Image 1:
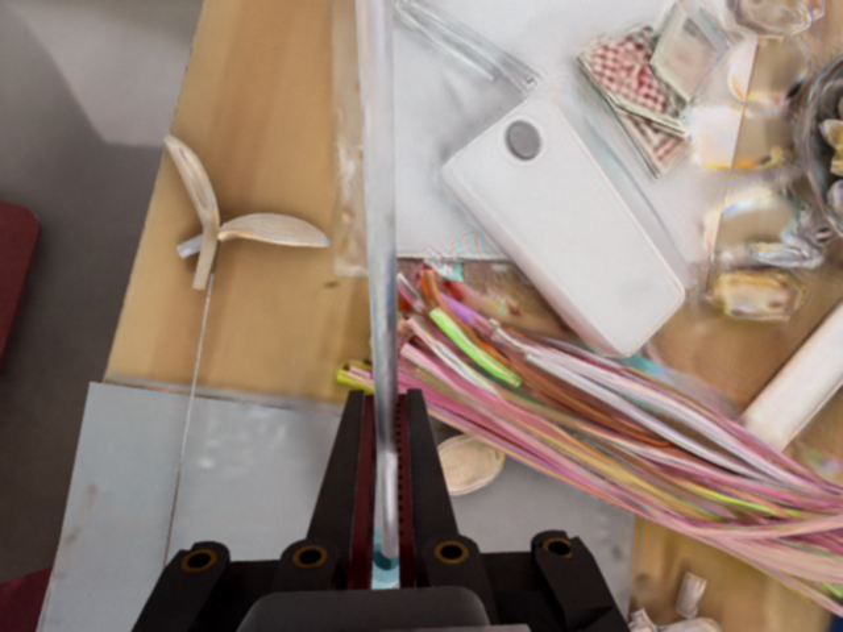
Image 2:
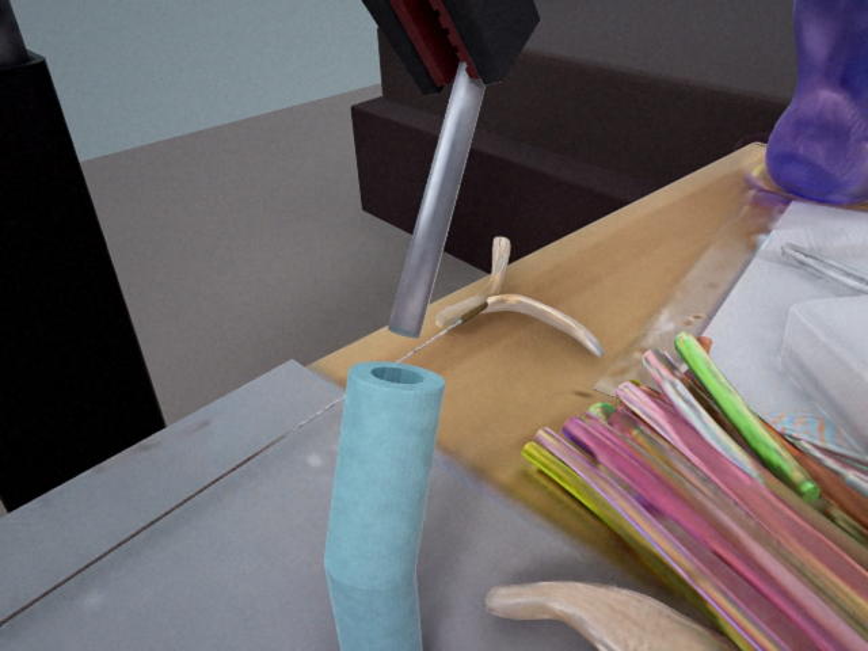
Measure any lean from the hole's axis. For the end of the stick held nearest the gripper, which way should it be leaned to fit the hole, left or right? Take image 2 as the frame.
left
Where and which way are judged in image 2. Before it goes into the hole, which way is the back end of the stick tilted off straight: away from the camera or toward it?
The back end is tilted 22.6° away from the camera.
